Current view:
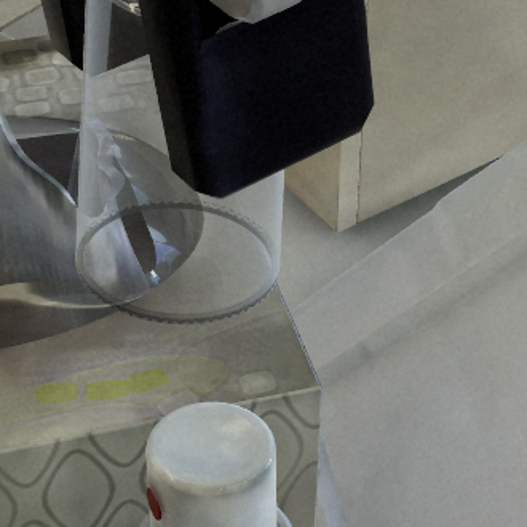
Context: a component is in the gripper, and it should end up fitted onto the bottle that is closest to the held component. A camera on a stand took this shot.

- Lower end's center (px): [178, 262]
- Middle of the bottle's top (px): [210, 443]
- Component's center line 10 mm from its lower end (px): [181, 188]
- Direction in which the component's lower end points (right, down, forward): [-0.10, 0.75, 0.65]
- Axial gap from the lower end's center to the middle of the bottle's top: 29.6 mm
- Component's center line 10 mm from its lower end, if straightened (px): [175, 193]
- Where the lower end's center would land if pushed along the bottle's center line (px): [186, 443]
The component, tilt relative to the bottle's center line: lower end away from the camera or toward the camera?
Toward
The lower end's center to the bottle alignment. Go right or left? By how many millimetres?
Right, 3.0 mm
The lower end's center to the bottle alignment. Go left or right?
Right
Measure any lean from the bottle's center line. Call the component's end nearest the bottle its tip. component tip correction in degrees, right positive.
4
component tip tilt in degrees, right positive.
-4
